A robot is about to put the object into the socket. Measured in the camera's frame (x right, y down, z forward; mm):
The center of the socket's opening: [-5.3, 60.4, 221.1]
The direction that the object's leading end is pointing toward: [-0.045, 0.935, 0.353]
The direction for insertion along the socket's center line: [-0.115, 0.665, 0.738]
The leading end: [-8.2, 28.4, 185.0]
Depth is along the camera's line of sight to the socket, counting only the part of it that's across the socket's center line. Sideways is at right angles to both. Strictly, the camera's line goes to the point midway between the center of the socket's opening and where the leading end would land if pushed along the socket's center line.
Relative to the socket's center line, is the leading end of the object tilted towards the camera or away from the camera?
Towards

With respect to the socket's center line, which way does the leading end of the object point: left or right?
Right

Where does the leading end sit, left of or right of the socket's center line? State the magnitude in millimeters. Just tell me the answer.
Left, 8.3 mm

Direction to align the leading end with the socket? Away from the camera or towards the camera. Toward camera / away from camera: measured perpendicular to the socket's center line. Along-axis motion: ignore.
Away
